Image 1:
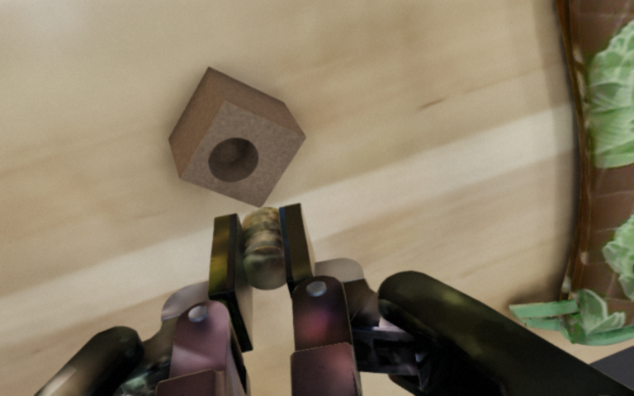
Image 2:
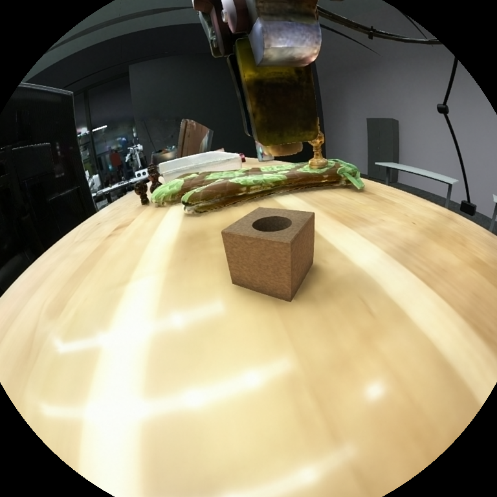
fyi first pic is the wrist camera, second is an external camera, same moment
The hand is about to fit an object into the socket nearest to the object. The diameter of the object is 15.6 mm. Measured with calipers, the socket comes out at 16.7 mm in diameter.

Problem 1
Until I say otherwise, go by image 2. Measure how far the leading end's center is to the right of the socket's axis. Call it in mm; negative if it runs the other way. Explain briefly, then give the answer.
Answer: Leading end at [283, 152], socket at [272, 223]
Gap along the axis ≈ 28.5 mm
Pushed straight in, it lands at [288, 218]
Its miss has a component of 16.6 px to the right
Scale that way ≈ 2.33 px/mm
Offset = 16.6 / 2.33 = 7.1 mm
Final answer: 7.1
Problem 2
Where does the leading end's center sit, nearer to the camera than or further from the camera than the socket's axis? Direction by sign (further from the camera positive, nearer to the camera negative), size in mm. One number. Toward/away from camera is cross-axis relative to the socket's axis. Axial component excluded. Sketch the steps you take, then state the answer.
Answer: Image 2: leading end at [283, 152], socket at [272, 223]
Image 1: leading end at [266, 226], socket at [233, 160]
Let g be the gap along the axis, d the offset away from image 2's camera, and s the offset to the right in image 2
s ≈ 7.1 mm
In image 2 it looks 27.9 mm out along the axis: 0.92 g + 0.38 d - 0.02 s = 27.9
In image 1 it looks 1.2 mm across the axis (right is positive): 0.92 d - 0.4 s = 1.2
Solving: g = 28.7 mm, d = 4.4 mm
Final answer: 4.4
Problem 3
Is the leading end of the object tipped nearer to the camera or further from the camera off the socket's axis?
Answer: Further
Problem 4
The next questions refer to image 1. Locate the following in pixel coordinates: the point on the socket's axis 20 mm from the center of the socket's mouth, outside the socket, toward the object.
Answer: [247, 192]
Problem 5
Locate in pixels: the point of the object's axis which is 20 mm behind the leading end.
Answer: [268, 265]
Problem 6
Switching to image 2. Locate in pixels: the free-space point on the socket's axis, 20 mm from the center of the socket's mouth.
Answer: [267, 175]
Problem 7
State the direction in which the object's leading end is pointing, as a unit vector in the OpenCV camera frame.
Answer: [0.20, 0.73, 0.66]
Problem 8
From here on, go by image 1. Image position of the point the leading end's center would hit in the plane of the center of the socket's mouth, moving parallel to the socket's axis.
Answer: [245, 178]
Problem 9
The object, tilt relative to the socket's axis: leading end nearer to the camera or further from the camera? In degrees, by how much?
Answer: Further, 8 degrees
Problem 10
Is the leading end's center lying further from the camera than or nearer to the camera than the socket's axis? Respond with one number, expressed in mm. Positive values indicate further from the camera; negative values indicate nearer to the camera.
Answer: 8.3
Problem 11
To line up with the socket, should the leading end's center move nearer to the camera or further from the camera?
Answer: Nearer
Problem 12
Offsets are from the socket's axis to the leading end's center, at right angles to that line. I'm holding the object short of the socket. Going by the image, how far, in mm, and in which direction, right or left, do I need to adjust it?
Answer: 1.2 mm, left
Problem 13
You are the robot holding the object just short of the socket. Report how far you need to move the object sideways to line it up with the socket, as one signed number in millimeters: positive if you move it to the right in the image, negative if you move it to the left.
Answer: -1.2 mm
